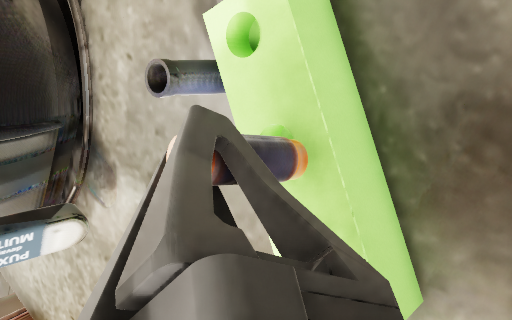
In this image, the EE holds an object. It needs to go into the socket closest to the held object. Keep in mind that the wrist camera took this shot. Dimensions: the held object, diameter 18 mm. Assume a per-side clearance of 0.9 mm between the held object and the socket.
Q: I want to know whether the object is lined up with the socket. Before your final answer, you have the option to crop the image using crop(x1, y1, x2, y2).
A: crop(130, 70, 360, 300)
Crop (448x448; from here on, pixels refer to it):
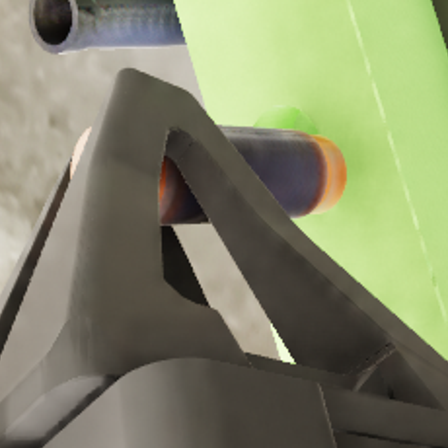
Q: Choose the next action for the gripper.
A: Tilt the object's rear end 9.0° down in the image, pivoting on its leading end. Move the object 7 mm up in the image and 12 mm farther from the camera. Then guide it straight in.
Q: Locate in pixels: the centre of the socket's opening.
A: [285, 149]
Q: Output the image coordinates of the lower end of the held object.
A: [315, 174]
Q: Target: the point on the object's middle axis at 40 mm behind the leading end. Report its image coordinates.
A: [178, 173]
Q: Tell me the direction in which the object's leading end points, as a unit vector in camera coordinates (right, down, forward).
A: [0.66, 0.00, 0.75]
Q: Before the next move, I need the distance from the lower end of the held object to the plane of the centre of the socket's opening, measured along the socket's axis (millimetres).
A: 8 mm
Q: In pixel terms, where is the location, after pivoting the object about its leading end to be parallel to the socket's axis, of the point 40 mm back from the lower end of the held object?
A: [187, 208]
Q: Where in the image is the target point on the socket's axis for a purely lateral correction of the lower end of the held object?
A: [262, 154]
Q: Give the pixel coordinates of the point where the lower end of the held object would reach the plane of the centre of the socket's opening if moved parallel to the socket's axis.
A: [337, 168]
